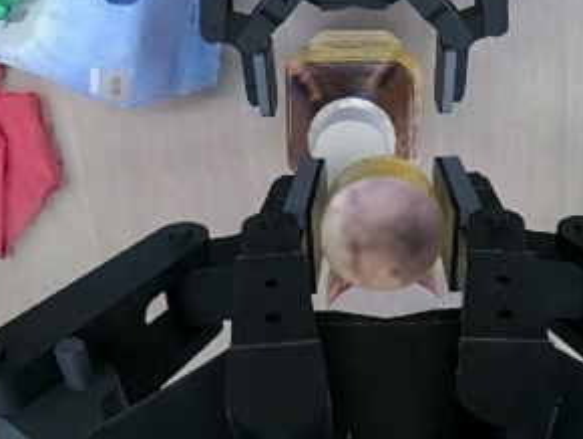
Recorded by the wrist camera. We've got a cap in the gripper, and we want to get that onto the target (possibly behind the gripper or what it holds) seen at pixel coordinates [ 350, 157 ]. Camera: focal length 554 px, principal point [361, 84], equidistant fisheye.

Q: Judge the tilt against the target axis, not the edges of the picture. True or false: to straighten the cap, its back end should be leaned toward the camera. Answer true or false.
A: false
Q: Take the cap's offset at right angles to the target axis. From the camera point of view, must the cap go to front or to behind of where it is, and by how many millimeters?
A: To front, 8.0 mm
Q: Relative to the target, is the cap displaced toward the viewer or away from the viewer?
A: Away from the viewer
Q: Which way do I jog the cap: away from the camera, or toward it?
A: toward
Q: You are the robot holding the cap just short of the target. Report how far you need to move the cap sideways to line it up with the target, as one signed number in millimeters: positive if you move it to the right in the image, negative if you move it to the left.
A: -8.6 mm
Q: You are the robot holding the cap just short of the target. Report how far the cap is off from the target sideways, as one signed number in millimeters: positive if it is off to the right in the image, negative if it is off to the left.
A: +8.6 mm
